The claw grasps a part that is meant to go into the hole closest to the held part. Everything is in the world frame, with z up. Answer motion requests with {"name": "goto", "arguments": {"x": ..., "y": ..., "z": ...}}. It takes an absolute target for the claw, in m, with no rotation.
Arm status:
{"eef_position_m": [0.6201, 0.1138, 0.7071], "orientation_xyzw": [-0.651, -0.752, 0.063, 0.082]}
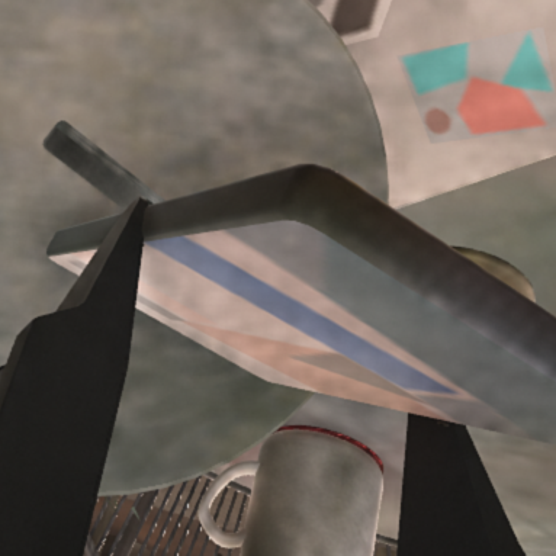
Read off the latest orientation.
[-0.651, -0.752, 0.063, 0.082]
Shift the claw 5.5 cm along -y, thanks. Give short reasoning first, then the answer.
Now at [0.6201, 0.1138, 0.7071]
Move by [0.0000, -0.0550, 0.0000]
x: 0.6201 + 0.0000 = 0.6201
y: 0.1138 - 0.0550 = 0.0588
z: 0.7071 + 0.0000 = 0.7071
Answer: {"name": "goto", "arguments": {"x": 0.6201, "y": 0.0588, "z": 0.7071}}
